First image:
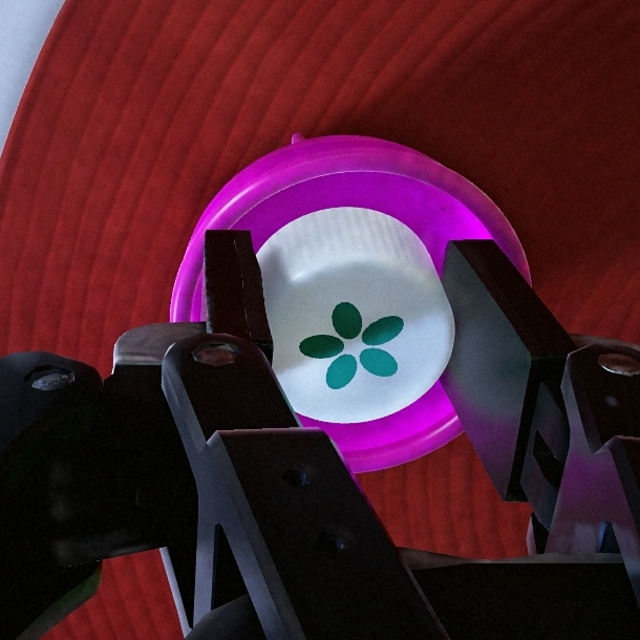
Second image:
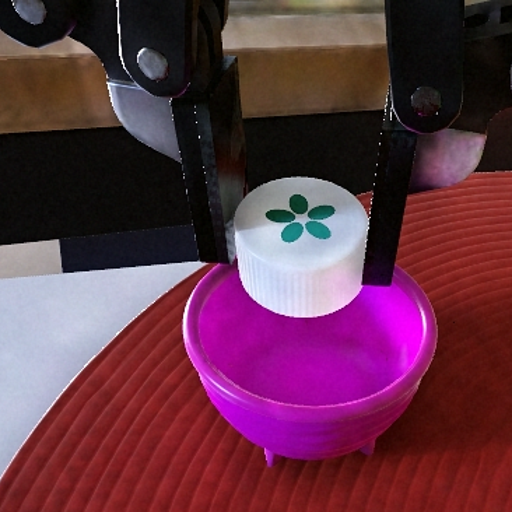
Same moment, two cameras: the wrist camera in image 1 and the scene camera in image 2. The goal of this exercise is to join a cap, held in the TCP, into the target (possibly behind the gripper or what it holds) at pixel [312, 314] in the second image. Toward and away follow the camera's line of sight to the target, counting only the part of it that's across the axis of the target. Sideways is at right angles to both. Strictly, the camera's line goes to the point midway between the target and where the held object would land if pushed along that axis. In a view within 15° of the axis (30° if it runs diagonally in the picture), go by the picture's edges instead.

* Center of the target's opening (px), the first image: (351, 326)
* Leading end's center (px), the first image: (338, 288)
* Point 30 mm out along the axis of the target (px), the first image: (386, 425)
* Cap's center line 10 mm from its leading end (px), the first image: (347, 323)
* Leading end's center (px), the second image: (303, 271)
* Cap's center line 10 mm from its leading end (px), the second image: (302, 239)
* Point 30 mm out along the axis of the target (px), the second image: (314, 203)
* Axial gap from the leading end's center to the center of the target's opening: 4.9 mm
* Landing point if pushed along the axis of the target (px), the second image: (303, 287)
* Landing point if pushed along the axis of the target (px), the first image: (333, 275)
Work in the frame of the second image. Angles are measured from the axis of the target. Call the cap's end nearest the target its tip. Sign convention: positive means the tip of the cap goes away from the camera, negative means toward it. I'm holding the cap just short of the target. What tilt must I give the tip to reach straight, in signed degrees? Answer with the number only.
-6
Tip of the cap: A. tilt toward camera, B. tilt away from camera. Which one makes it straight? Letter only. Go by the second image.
A
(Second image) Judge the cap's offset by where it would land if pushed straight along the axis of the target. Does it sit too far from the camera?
Yes.
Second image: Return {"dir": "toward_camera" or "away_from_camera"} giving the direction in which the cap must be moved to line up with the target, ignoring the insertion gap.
{"dir": "toward_camera"}
